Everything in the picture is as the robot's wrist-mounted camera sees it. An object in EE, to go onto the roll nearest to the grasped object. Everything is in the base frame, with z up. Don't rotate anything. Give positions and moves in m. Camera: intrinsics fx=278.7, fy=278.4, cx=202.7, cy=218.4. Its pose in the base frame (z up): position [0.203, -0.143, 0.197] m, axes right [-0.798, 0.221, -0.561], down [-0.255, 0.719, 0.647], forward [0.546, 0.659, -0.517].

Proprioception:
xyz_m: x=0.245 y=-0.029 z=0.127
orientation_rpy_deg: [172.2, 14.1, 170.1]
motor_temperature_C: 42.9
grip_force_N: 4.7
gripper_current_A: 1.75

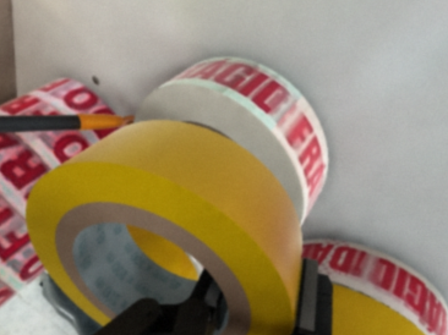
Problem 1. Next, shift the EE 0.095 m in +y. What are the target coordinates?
x=0.245 y=0.066 z=0.127
